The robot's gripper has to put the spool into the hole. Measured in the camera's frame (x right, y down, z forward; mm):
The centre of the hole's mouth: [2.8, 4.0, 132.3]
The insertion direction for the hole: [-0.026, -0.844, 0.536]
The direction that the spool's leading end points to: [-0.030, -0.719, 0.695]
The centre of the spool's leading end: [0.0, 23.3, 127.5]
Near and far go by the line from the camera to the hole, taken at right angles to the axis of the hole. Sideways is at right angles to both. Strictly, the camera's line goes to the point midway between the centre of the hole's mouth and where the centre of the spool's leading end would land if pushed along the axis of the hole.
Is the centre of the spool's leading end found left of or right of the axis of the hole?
left

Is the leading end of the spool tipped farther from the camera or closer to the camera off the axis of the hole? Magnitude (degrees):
12° farther

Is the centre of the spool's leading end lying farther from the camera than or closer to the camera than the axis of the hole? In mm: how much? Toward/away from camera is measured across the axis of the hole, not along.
6.2 mm farther
